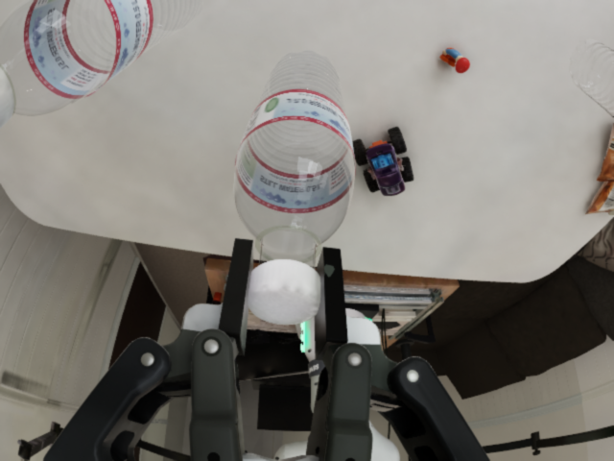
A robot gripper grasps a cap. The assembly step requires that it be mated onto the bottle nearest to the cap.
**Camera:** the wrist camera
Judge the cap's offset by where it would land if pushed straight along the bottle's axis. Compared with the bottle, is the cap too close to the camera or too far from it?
Too far
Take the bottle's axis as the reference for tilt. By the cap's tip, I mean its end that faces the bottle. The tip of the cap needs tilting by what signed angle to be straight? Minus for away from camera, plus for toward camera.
+10°
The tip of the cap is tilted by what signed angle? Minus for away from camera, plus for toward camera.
-10°
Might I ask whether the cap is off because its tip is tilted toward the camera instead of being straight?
No
